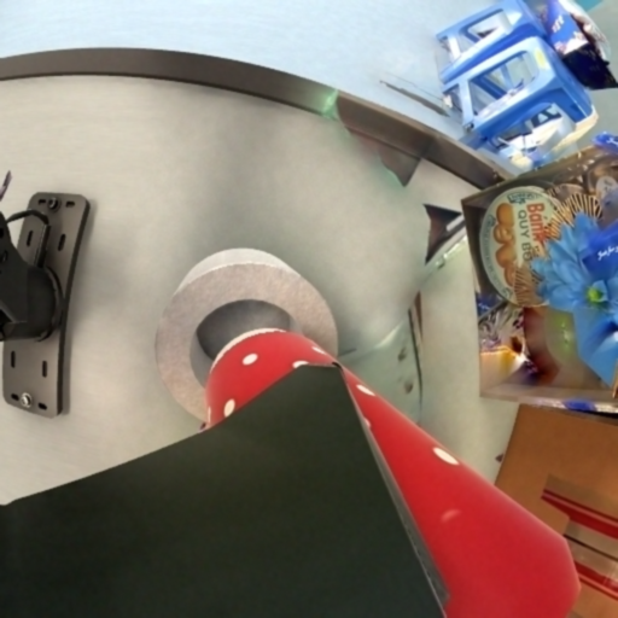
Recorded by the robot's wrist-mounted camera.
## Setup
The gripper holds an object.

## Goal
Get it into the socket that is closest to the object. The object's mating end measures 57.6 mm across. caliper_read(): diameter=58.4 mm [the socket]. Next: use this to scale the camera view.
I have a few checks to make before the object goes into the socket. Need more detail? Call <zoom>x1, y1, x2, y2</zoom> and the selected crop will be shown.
<zoom>100, 230, 320, 450</zoom>
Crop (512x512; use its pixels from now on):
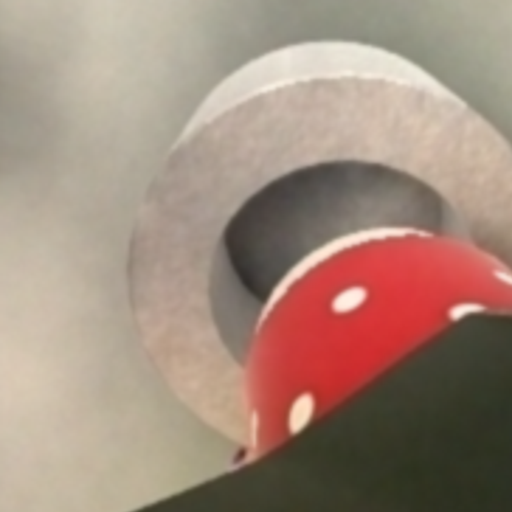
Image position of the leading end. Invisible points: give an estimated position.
(382, 351)
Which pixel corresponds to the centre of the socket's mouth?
(346, 294)
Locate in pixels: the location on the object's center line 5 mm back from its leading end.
(389, 363)
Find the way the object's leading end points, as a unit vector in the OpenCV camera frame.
[-0.38, -0.23, 0.90]
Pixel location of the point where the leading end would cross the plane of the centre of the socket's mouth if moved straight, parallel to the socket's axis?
(374, 319)
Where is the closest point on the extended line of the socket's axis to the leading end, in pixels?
(352, 325)
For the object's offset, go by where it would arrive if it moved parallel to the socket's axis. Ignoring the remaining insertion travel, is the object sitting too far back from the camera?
Yes.
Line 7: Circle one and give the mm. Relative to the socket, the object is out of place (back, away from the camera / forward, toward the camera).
Back, away from the camera, 7.3 mm
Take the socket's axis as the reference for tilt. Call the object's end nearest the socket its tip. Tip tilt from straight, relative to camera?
2° away from the camera.
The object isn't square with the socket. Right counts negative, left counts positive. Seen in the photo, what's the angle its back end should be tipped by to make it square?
7°
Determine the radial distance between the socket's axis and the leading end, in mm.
8.7
